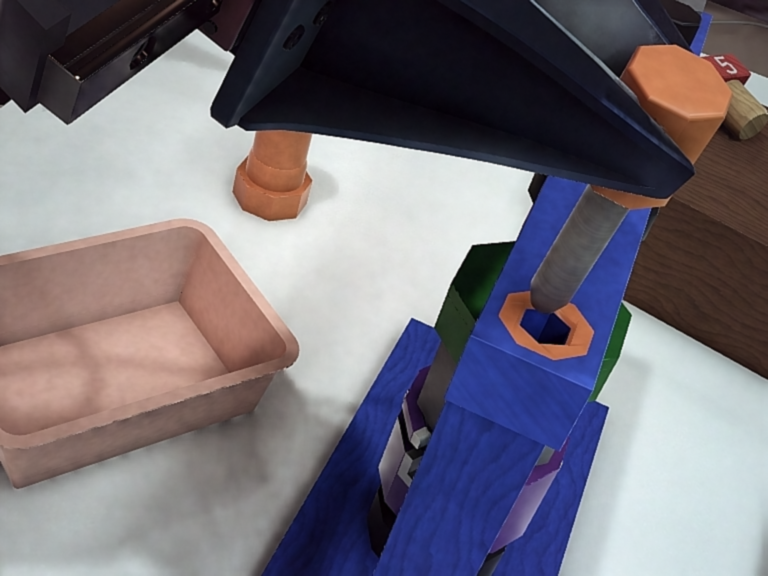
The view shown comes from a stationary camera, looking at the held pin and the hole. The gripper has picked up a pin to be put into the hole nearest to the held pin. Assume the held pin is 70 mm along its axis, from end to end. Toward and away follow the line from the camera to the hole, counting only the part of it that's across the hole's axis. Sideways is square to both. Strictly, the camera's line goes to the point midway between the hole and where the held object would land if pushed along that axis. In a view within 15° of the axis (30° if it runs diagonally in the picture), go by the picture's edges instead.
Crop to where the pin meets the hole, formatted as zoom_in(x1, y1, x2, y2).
zoom_in(400, 180, 630, 410)
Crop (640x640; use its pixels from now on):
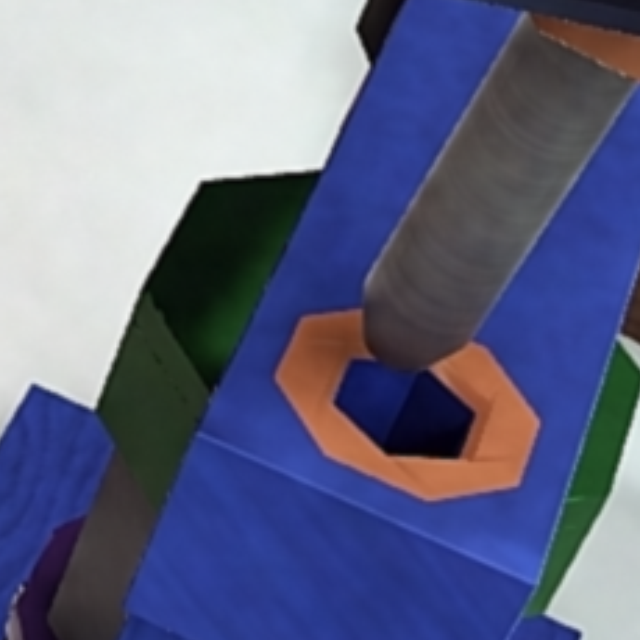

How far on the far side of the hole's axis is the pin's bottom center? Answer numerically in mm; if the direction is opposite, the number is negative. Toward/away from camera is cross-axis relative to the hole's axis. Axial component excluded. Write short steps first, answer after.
Bottom at (397, 343), hole at (408, 400)
Gap along the axis ≈ 3.8 mm
Pushed straight in, it lands at (382, 375)
Its miss has a component of 11.5 px away from the camera
Scale that way ≈ 7.37 px/mm
Offset = 11.5 / 7.37 = 1.6 mm
=> 1.6

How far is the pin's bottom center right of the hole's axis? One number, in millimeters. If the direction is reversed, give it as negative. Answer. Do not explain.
-2.8

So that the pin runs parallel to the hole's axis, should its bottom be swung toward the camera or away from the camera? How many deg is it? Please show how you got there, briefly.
If it were straight, the pin would be seen about 52° from end-on
It's seen about 44° from end-on
Its back end leans 52 - 44 = 8° toward the camera, so its bottom points away from the camera
=> Toward, 8°

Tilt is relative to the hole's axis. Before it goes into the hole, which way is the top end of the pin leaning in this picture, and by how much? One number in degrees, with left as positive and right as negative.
-5°

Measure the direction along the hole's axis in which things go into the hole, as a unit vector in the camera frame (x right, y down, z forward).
[-0.24, 0.73, 0.64]
